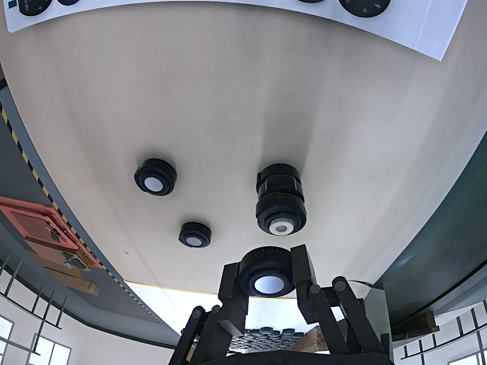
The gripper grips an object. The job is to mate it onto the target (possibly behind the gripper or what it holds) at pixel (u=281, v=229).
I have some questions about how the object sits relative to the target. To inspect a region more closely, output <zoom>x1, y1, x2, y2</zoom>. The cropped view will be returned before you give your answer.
<zoom>210, 200, 330, 320</zoom>
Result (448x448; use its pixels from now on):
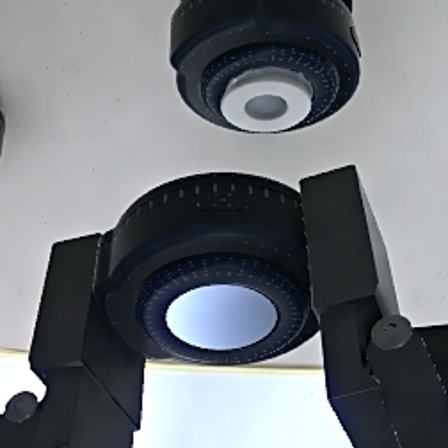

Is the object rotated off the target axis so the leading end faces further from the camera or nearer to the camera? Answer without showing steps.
Further

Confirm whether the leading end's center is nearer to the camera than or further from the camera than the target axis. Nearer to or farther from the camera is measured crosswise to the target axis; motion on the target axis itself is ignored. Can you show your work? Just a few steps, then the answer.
Leading end at (215, 249), target at (266, 108)
Gap along the axis ≈ 27.2 mm
Pushed straight on, it lands at (216, 87)
Its miss has a component of 22.0 px nearer to the camera
Scale that way ≈ 3.8 px/mm
Offset = 22.0 / 3.8 = 5.8 mm
Answer: Nearer

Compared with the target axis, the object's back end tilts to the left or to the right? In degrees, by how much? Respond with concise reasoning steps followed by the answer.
Leading end at (215, 249)
10 mm back along its center line: (214, 307)
If it were straight, that would be at (214, 316)
The difference has a component of 1.2 px to the right
At about 7.85 px/mm, that's 1.2 / 7.85 = 0.2 mm
Its back end leans asin(0.2 / 10) = 1° that way, so its leading end points to the left
Answer: Right, 1 degree
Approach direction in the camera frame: [0.07, -0.69, 0.72]
